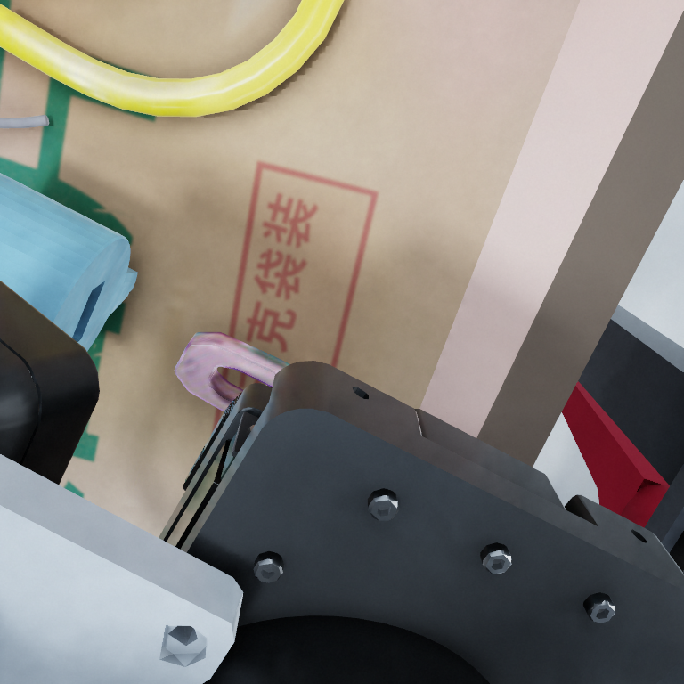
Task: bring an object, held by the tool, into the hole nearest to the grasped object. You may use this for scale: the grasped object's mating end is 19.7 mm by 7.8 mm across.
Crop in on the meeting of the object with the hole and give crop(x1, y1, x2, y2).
crop(60, 220, 330, 490)
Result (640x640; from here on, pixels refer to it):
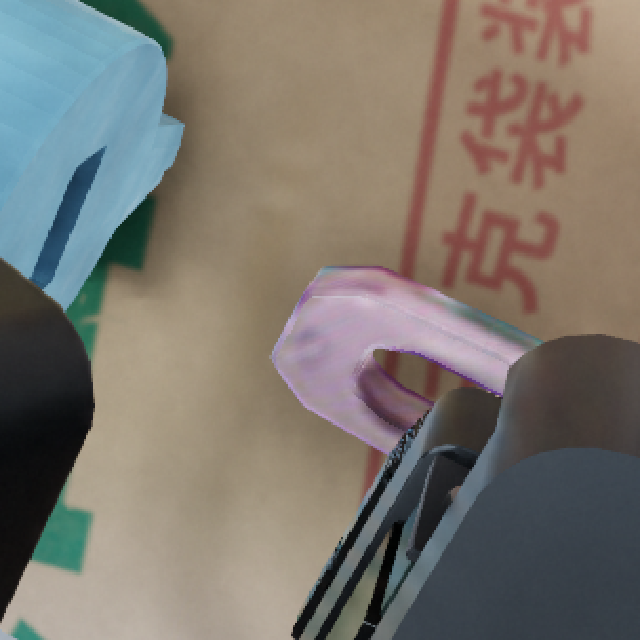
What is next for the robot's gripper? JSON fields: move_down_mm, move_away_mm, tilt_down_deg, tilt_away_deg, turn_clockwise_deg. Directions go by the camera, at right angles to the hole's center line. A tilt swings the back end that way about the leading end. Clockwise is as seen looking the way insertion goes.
{"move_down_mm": 3.3, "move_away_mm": 0.5, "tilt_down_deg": -1, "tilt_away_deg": -2, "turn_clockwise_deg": 1}
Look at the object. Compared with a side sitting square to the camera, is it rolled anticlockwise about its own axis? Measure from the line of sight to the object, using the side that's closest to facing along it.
yes
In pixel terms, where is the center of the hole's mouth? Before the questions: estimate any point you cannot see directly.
(62, 227)
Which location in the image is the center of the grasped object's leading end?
(295, 311)
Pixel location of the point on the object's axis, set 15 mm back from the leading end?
(408, 370)
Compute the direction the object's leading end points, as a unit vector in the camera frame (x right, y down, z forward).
[-0.87, -0.47, -0.15]
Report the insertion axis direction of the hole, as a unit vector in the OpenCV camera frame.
[-0.88, -0.45, -0.12]
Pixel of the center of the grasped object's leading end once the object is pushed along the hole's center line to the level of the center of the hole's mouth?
(75, 202)
